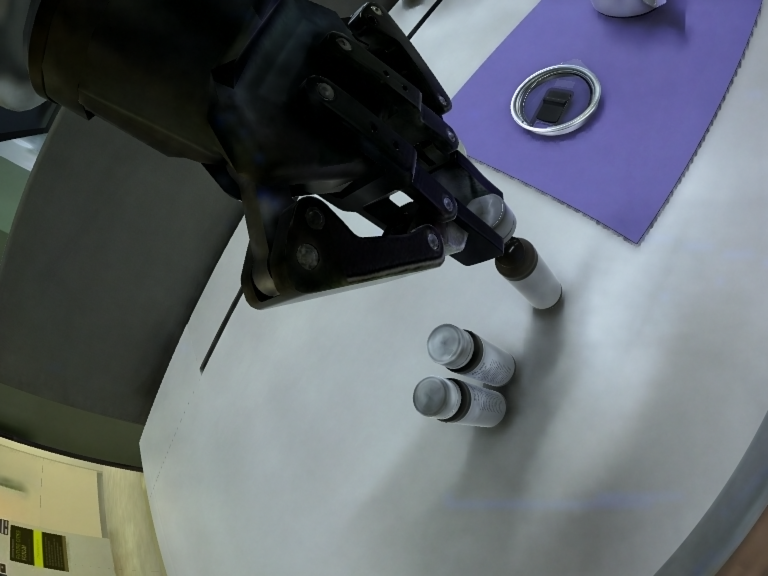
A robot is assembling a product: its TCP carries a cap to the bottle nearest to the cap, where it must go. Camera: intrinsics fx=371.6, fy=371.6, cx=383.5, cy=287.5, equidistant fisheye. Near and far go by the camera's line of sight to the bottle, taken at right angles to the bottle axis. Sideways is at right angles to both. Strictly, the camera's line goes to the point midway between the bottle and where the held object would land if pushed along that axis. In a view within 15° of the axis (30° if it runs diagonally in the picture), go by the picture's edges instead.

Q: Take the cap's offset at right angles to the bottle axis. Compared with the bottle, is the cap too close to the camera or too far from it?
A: Too close
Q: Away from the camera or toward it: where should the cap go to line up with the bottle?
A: Away from it
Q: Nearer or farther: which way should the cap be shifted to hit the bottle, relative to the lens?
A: Farther
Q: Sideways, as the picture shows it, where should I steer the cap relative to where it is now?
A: Further left
